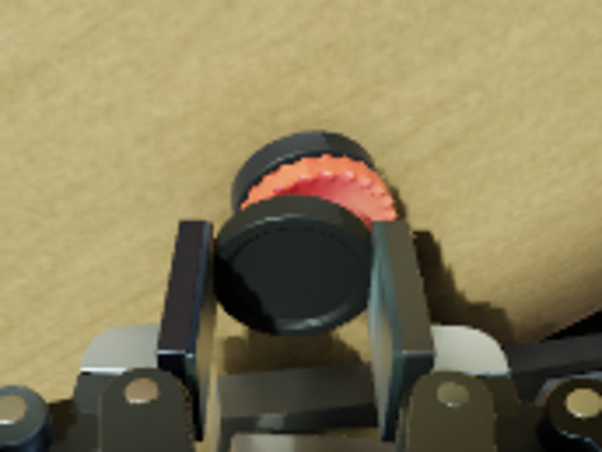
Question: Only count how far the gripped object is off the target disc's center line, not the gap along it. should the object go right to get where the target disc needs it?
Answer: yes
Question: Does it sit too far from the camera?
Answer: No.
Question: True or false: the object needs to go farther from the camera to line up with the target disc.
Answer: True
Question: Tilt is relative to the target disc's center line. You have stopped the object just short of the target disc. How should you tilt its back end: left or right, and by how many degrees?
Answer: Right, 10.3°
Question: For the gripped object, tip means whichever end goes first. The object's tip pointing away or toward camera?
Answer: away
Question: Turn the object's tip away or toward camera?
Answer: toward
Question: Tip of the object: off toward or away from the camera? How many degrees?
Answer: Away, 5.7°
